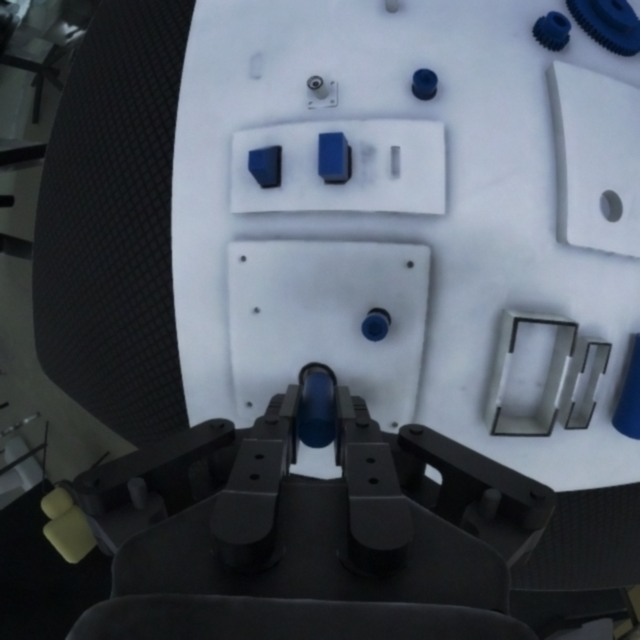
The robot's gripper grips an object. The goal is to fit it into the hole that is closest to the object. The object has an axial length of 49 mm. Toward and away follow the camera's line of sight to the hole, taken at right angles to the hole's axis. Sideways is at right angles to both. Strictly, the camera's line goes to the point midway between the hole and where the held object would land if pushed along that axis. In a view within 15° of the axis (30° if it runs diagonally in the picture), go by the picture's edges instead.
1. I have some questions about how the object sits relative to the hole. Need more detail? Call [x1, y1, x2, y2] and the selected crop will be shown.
[260, 340, 360, 440]
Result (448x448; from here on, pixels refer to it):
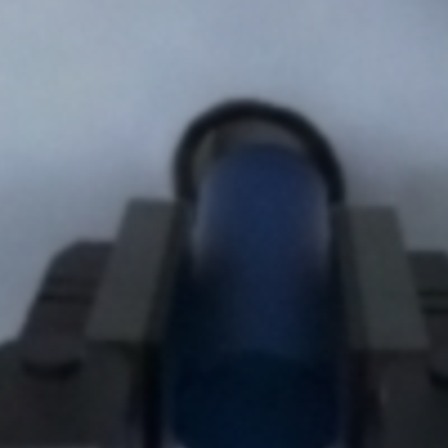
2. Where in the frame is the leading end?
(263, 198)
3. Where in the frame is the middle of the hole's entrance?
(256, 182)
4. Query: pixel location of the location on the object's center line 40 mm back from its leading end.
(257, 372)
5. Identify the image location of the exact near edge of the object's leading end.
(293, 148)
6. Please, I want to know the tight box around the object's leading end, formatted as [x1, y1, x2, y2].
[200, 141, 326, 254]
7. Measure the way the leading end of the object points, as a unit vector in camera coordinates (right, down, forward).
[0.01, -0.25, 0.97]
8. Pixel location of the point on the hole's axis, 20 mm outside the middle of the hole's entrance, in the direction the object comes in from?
(211, 252)
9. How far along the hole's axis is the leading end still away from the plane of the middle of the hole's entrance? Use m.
0.004 m
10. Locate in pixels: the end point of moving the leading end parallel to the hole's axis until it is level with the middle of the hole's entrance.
(272, 184)
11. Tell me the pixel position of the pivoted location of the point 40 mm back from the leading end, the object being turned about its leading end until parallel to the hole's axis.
(162, 361)
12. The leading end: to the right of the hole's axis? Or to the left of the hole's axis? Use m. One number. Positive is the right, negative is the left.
0.002
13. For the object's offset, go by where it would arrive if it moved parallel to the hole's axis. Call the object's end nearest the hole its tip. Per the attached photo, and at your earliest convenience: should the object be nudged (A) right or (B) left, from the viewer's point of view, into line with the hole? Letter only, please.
B
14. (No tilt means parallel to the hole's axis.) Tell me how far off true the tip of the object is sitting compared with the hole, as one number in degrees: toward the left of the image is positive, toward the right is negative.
12.1°
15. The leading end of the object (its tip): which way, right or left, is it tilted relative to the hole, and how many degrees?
Left, 12.1°
